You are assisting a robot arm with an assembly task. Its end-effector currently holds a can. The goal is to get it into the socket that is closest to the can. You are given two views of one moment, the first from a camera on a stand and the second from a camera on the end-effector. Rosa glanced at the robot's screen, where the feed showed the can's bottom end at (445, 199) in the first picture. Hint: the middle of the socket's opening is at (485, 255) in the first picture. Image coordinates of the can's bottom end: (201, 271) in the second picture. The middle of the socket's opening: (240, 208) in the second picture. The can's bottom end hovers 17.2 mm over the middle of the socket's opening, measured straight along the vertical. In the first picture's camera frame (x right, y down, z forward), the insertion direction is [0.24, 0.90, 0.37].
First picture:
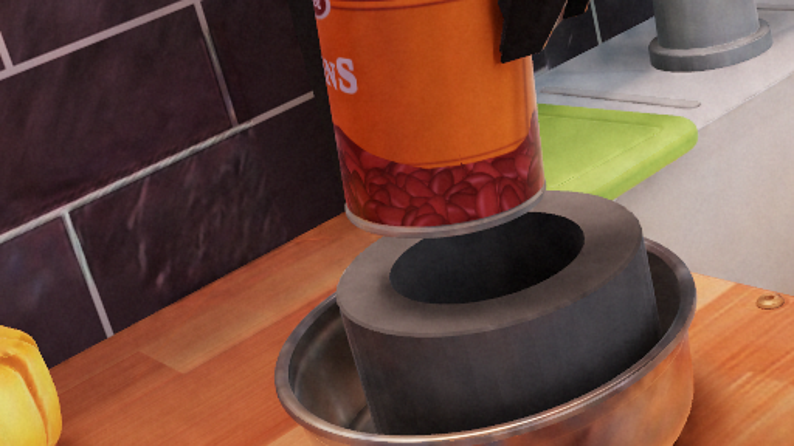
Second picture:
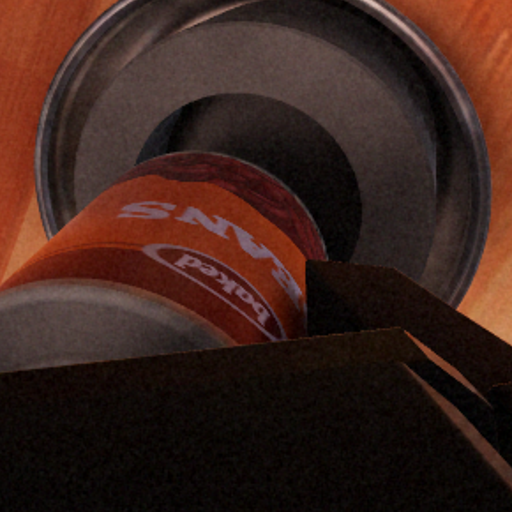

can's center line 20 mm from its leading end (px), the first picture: (434, 112)
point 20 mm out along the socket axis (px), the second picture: (213, 247)
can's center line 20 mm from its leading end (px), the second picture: (177, 319)
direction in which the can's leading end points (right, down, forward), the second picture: [0.25, -0.27, 0.93]
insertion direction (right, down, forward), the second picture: [0.34, -0.32, 0.88]
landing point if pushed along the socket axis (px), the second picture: (224, 236)
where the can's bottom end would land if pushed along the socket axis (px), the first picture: (463, 268)
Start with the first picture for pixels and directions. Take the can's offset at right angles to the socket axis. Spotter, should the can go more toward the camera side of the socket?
No
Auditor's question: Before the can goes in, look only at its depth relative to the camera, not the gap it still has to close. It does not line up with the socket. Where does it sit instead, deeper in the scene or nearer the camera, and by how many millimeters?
Nearer the camera, 4 mm
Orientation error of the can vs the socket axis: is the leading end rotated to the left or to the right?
left
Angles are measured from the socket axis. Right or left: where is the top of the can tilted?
right
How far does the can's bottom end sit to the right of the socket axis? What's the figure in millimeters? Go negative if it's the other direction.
-6
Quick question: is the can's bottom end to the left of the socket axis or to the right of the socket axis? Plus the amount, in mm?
6 mm left
